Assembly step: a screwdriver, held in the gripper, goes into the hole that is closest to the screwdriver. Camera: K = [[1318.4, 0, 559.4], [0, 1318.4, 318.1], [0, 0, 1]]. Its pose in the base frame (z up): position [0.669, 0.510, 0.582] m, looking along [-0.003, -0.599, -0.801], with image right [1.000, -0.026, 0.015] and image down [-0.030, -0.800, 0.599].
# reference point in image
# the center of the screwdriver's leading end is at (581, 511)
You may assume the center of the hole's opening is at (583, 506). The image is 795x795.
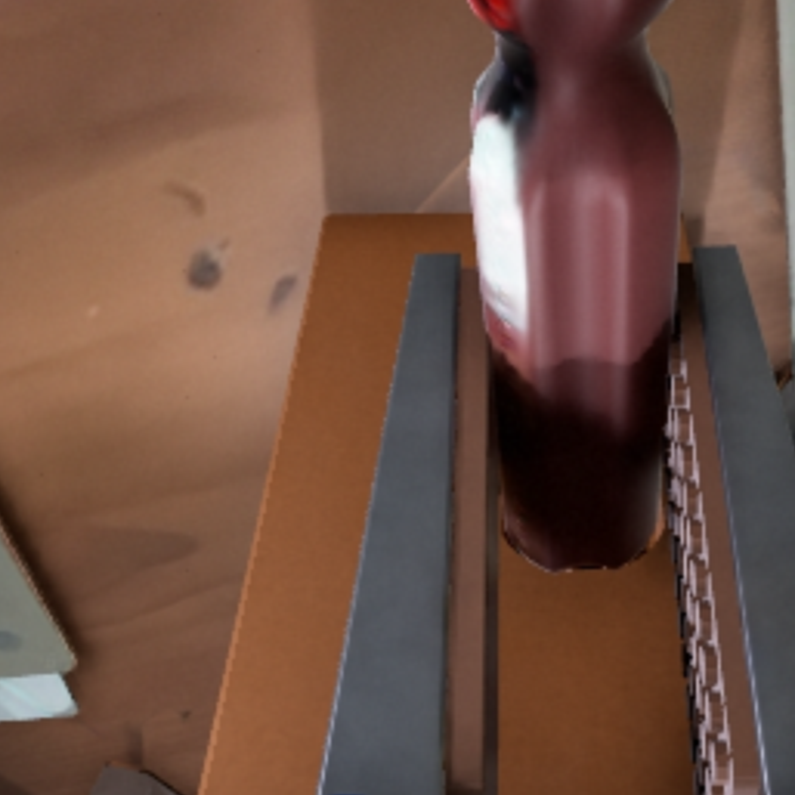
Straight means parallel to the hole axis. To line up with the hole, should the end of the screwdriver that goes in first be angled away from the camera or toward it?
toward

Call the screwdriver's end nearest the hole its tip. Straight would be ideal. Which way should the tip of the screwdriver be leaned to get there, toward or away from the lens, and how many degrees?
Toward the lens, 12°

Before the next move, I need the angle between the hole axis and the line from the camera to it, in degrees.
45°

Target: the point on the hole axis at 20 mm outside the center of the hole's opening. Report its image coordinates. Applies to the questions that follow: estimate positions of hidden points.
(584, 388)

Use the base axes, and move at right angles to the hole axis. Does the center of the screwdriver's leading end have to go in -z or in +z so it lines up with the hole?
-z

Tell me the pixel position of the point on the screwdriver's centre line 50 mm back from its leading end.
(578, 202)

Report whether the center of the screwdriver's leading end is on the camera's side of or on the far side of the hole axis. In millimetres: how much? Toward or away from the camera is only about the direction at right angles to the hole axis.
camera's side, 12.2 mm

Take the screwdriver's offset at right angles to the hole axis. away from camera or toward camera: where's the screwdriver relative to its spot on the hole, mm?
toward camera, 12.2 mm

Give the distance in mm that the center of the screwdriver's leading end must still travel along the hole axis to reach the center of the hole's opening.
11.4 mm

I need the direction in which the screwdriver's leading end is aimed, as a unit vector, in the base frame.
[0.00, -0.98, -0.20]

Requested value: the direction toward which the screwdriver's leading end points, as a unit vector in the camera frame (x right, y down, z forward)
[0.02, 0.66, 0.75]

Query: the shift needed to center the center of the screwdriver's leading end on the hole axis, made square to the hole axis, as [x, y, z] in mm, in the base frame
[0.6, 0.0, -12.2]

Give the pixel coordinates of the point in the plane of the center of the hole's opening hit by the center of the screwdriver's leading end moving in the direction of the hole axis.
(581, 576)

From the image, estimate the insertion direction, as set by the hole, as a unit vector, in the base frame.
[-0.02, -1.00, 0.00]
